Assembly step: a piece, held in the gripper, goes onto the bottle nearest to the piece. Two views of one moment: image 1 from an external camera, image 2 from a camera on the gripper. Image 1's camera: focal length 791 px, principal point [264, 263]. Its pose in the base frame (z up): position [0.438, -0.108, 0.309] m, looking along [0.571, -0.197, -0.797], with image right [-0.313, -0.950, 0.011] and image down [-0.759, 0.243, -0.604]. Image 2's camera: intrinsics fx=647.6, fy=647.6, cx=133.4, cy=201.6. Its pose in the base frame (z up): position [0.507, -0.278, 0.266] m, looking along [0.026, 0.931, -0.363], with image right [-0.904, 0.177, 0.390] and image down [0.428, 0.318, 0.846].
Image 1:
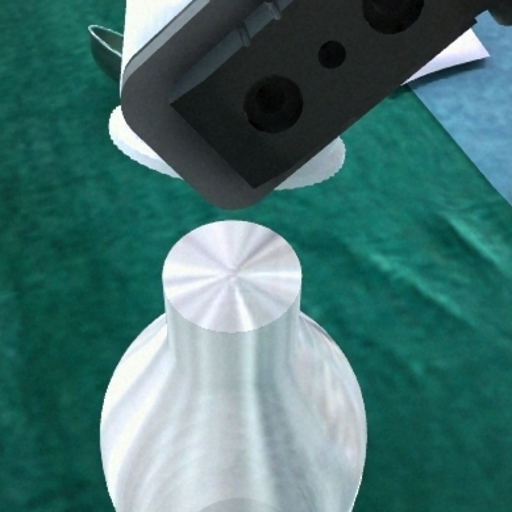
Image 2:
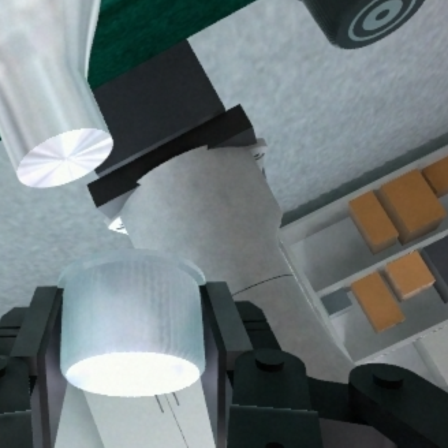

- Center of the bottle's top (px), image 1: [232, 273]
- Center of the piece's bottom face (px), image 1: [228, 139]
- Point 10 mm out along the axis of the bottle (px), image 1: [230, 239]
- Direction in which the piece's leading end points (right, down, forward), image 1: [-0.15, 0.86, 0.49]
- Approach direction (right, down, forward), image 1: [-0.01, 0.60, 0.80]
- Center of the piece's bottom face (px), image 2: [131, 284]
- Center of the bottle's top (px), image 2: [66, 160]
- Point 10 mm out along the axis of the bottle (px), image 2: [80, 192]
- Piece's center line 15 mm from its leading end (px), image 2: [132, 345]
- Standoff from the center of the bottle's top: 37 mm
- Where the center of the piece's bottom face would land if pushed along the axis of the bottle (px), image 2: [75, 156]
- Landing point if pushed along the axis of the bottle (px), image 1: [233, 284]

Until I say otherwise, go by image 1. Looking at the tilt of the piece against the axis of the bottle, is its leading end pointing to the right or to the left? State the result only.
Left

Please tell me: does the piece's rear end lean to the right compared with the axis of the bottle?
Yes

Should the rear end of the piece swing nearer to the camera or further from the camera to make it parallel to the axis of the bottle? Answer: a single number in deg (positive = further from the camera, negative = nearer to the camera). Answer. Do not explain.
-23

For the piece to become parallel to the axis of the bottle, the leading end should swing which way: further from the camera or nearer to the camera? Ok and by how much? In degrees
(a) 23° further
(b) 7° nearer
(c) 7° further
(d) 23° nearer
a

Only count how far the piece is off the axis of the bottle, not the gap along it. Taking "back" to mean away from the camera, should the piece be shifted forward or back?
back

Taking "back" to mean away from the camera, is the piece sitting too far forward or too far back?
too far forward
